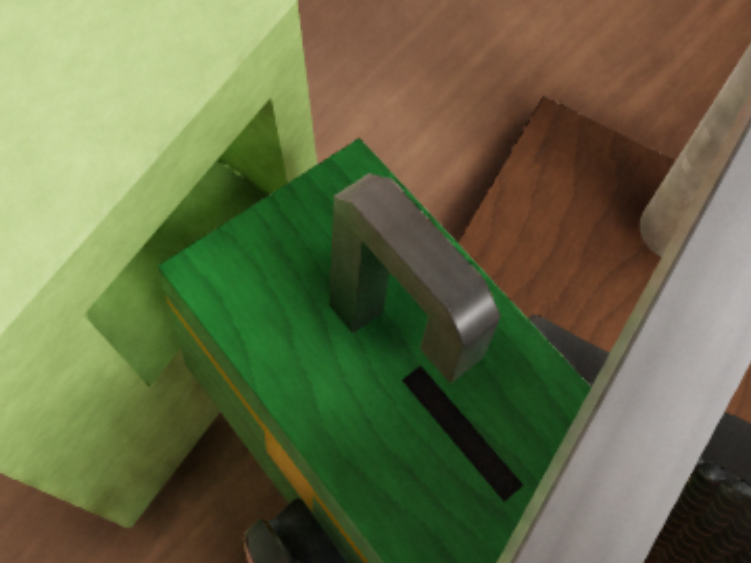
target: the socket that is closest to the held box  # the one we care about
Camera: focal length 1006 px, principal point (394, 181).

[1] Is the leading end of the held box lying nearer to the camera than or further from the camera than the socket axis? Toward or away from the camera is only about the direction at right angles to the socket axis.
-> further

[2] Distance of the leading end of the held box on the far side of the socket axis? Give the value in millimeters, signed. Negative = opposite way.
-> +2
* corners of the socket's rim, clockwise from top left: (271, 96), (292, 209), (149, 387), (83, 315)
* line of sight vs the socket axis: 71 degrees
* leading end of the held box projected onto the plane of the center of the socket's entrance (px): (227, 230)

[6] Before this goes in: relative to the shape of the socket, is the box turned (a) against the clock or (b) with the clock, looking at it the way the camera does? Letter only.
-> b

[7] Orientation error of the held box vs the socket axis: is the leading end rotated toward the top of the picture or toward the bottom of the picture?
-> up

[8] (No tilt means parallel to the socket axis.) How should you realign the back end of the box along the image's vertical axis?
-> Tilt it up
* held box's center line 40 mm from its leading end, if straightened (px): (502, 418)
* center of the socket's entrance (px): (205, 253)
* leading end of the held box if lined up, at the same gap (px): (245, 281)
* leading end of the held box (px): (267, 257)

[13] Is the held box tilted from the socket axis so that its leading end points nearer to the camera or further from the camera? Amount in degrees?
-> further, 7 degrees

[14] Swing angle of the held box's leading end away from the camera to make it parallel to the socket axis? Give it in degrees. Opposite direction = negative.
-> -7

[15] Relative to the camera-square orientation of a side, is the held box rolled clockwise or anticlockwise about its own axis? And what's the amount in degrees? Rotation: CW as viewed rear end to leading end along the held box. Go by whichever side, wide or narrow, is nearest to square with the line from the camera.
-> clockwise, 15 degrees
